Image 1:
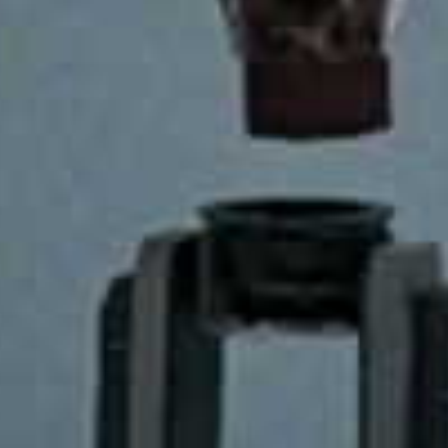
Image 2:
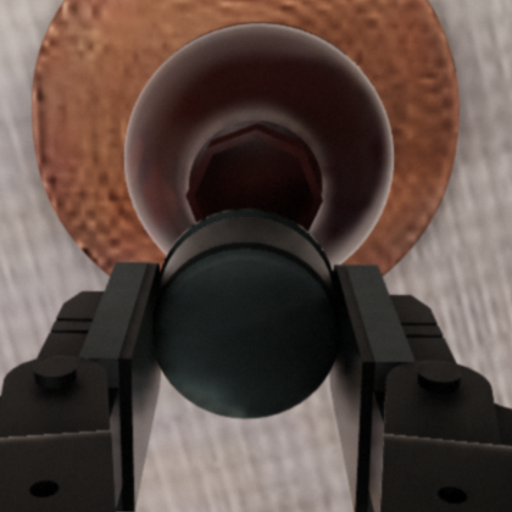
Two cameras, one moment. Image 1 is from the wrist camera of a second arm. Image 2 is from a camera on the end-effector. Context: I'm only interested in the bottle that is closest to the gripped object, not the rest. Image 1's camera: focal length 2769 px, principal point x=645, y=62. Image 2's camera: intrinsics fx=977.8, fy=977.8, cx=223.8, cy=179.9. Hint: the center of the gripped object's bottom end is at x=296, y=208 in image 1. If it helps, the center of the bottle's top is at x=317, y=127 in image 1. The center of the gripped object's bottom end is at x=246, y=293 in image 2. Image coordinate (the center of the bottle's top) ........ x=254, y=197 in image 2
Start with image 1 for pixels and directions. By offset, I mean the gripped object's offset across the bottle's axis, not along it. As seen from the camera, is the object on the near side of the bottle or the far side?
near
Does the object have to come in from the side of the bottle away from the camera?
No
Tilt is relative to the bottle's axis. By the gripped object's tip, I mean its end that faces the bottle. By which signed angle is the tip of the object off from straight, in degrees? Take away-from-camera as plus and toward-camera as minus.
+5.9°
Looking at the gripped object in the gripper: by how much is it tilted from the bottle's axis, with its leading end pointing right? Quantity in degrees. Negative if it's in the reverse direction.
+3.0
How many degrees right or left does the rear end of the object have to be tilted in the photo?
3.0° right.
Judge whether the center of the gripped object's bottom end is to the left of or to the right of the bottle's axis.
left
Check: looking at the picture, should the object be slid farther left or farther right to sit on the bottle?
Farther right
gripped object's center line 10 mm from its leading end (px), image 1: x=296, y=274
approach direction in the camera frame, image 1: [-0.02, -0.98, -0.18]
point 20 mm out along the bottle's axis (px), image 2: x=251, y=218
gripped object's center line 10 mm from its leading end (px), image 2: x=246, y=316
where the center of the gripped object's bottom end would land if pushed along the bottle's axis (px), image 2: x=247, y=279
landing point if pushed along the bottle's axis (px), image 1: x=293, y=147
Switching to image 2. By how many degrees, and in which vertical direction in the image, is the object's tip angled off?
6.5° up
